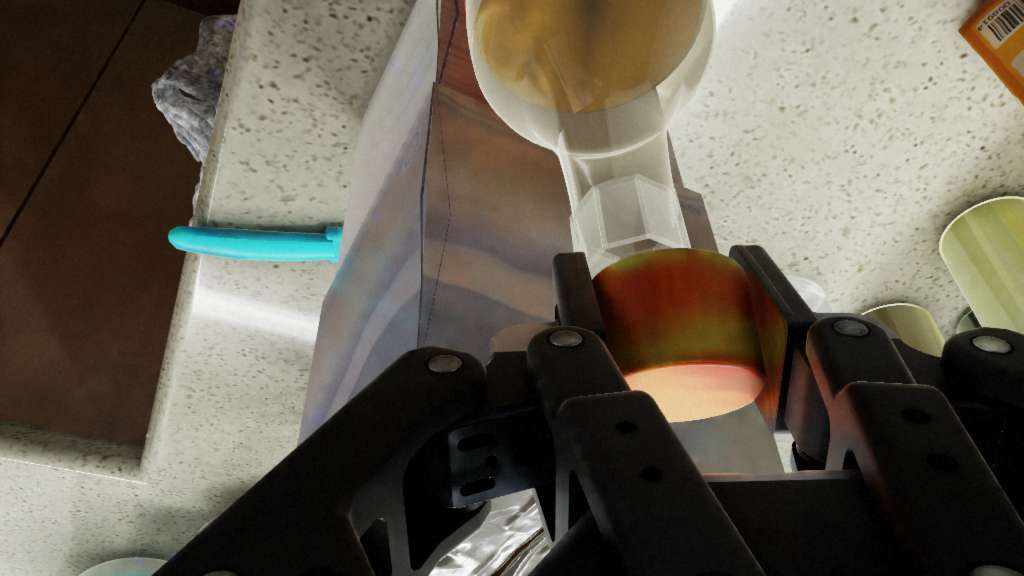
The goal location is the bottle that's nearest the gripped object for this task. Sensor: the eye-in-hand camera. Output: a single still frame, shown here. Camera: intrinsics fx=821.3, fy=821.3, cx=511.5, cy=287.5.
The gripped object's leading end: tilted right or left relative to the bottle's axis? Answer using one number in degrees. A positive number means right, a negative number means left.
4
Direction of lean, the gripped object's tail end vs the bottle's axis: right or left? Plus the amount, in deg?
Left, 4 degrees
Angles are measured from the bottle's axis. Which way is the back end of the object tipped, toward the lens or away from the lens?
Away from the lens
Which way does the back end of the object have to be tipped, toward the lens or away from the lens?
Toward the lens
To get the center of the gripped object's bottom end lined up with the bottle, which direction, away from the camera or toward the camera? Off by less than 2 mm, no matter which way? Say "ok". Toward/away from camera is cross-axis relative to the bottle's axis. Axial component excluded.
Away
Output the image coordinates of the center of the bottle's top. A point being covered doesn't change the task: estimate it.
[637, 278]
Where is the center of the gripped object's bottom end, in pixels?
[664, 285]
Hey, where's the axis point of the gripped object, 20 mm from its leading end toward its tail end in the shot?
[677, 382]
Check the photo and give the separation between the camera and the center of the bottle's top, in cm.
17.3 cm
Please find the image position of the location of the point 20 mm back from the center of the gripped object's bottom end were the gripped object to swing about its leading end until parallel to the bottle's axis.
[683, 366]
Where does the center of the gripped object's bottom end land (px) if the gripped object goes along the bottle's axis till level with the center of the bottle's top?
[657, 251]
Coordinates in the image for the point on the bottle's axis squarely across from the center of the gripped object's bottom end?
[644, 312]
